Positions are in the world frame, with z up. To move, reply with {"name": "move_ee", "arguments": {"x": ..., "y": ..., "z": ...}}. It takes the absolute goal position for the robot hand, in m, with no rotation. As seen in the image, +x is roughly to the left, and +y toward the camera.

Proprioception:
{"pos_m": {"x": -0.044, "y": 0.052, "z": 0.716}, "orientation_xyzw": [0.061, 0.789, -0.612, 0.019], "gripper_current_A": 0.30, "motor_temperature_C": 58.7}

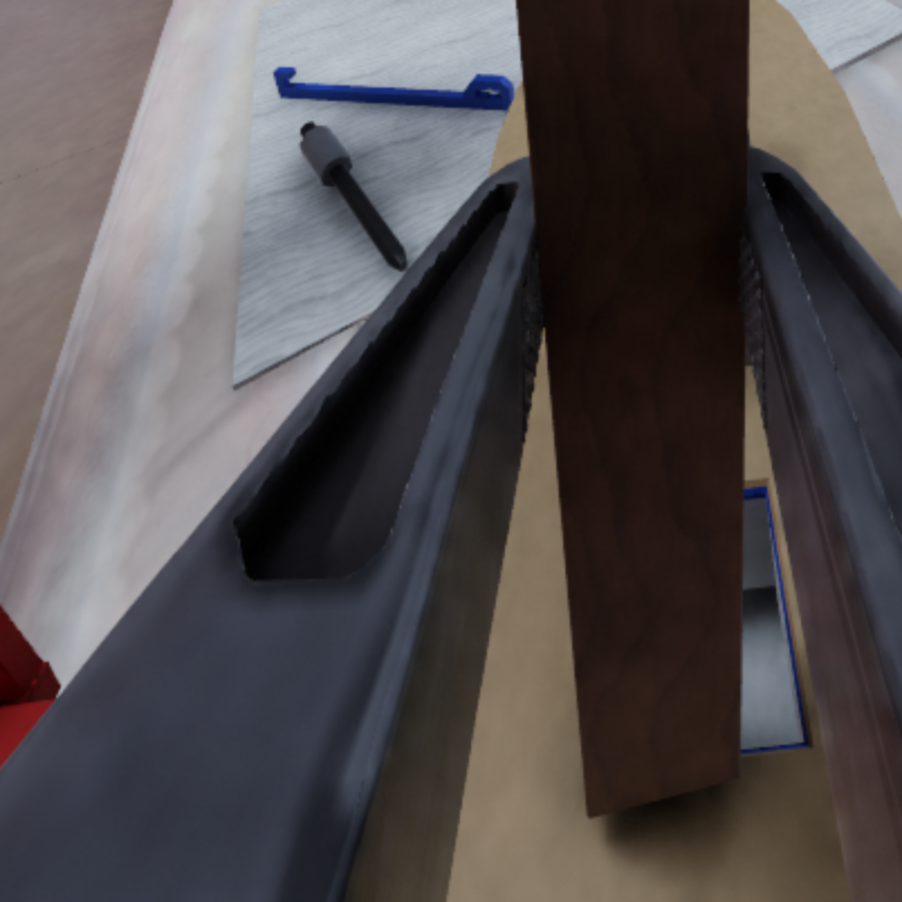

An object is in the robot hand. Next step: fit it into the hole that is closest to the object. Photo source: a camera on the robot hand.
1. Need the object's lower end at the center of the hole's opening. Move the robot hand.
{"name": "move_ee", "arguments": {"x": -0.056, "y": 0.043, "z": 0.713}}
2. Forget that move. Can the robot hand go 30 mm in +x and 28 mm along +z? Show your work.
Now at {"x": -0.044, "y": 0.052, "z": 0.716}
Move by {"x": 0.030, "y": 0.000, "z": 0.028}
x: -0.044 + 0.030 = -0.014
y: 0.052 + 0.000 = 0.052
z: 0.716 + 0.028 = 0.744
=> {"name": "move_ee", "arguments": {"x": -0.014, "y": 0.052, "z": 0.744}}
